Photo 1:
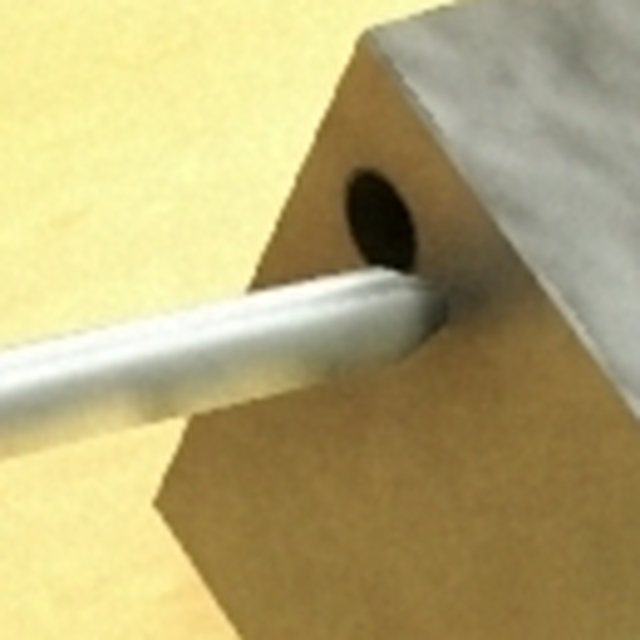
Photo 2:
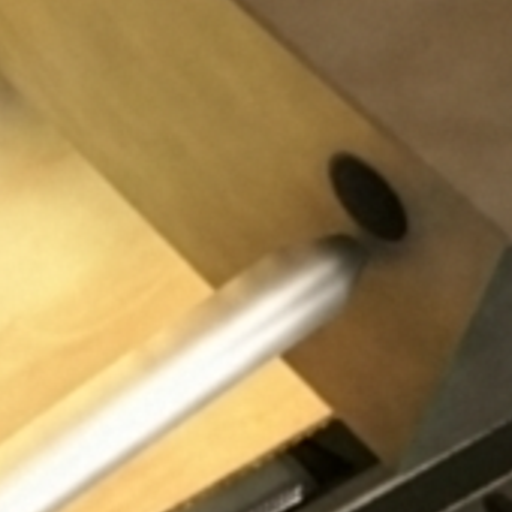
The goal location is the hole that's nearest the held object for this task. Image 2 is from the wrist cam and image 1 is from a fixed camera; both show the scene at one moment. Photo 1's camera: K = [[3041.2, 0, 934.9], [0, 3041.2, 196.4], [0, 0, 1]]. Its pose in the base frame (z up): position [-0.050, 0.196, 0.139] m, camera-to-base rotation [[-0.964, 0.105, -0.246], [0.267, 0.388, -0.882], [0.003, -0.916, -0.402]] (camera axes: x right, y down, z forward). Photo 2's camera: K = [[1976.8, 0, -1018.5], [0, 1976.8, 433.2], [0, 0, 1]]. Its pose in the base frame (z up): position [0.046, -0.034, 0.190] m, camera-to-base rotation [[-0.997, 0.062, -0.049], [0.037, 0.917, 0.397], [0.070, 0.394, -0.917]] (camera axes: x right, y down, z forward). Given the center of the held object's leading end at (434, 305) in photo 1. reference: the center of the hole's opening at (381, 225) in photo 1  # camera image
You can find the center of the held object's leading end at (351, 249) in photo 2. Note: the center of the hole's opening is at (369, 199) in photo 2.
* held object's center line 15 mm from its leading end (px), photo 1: (237, 346)
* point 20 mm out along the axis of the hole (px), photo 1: (113, 321)
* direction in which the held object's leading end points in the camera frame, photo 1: [0.68, -0.14, 0.72]
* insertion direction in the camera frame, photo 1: [0.70, -0.29, 0.66]
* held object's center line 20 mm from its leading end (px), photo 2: (134, 401)
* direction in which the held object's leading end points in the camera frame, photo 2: [0.82, -0.58, -0.02]
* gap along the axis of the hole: 0.4 mm
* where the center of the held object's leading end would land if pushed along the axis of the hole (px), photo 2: (355, 247)
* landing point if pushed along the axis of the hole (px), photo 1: (439, 303)
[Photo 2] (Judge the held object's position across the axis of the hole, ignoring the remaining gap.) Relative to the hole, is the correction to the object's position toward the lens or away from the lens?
Toward the lens
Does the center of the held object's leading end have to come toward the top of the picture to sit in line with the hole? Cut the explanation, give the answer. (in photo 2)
yes
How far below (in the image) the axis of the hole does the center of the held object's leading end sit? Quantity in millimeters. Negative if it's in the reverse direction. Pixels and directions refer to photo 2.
2.5
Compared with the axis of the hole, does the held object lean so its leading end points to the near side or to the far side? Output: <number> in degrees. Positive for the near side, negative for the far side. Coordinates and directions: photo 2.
-7
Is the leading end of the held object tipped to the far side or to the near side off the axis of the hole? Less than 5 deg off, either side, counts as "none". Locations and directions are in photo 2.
far side
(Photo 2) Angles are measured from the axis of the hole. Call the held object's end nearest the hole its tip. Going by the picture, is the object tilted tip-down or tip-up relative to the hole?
tip-up
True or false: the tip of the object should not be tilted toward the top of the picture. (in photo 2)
True
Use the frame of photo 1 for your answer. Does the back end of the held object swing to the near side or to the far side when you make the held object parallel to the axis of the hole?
far side
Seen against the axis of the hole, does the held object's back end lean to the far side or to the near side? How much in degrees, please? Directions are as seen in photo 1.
5 deg to the near side
